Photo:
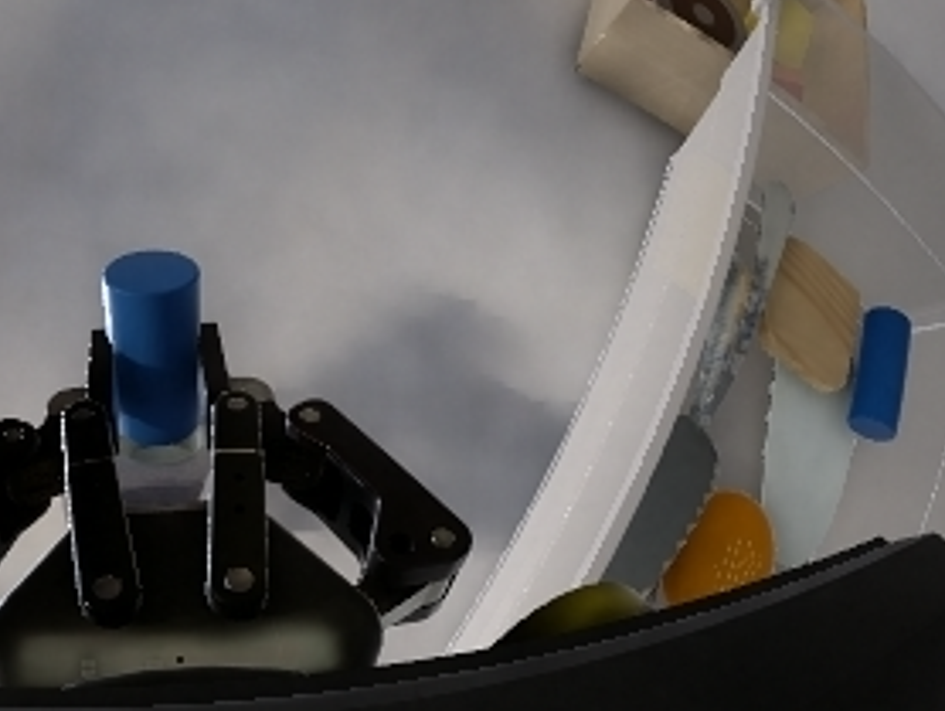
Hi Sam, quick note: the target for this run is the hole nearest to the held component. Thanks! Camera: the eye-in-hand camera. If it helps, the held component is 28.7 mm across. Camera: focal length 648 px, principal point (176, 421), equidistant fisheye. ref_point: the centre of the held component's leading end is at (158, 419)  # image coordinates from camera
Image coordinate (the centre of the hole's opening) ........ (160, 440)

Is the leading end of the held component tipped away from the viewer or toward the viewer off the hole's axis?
Away

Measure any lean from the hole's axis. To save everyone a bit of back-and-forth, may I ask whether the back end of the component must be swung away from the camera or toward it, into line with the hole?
Away

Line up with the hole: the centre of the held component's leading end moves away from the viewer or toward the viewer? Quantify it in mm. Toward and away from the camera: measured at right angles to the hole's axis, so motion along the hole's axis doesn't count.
Unclear from this view: somewhere between 12.0 mm toward and 1.0 mm toward. A closer look or another angle would help.
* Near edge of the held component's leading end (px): (160, 448)
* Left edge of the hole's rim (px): (117, 443)
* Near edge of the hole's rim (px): (161, 463)
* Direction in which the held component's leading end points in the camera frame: [0.02, 0.76, 0.65]
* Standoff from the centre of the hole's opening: 5.7 mm
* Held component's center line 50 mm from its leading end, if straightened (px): (149, 278)
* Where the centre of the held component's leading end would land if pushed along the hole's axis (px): (159, 434)
